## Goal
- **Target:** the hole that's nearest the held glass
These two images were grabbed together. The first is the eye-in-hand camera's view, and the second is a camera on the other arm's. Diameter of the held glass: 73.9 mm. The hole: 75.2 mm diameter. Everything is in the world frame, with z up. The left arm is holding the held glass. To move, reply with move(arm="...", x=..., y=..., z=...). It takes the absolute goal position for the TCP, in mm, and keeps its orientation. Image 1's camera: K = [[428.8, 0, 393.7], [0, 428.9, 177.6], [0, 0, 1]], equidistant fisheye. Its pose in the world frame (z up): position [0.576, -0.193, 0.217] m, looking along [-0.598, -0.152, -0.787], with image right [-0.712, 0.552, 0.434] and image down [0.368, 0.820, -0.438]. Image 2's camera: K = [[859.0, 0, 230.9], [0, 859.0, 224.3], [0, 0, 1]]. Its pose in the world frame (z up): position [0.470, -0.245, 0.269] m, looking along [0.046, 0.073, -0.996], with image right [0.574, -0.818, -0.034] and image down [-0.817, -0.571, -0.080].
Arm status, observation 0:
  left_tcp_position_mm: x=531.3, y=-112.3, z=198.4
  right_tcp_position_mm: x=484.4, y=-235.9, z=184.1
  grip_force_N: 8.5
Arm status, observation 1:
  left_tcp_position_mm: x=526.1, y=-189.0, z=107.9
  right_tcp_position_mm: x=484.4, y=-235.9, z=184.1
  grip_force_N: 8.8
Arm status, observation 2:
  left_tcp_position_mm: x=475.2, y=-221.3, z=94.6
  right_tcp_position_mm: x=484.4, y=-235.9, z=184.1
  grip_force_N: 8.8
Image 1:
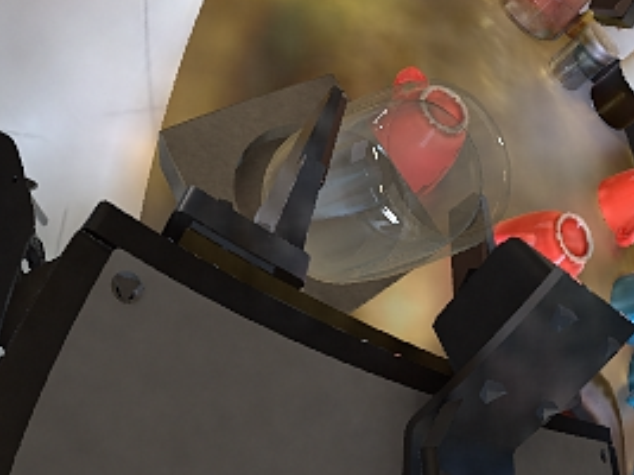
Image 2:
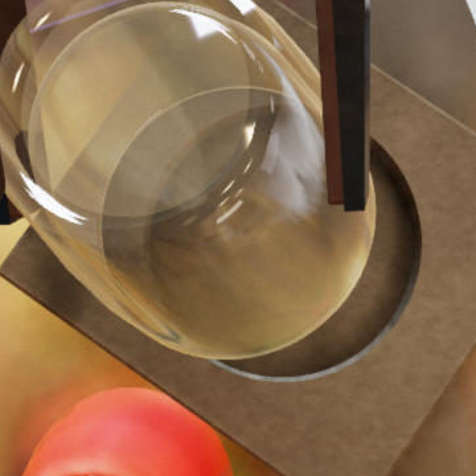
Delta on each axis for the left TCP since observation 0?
x=-56.1, y=-109.0, z=-103.8
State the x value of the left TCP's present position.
475.2 mm
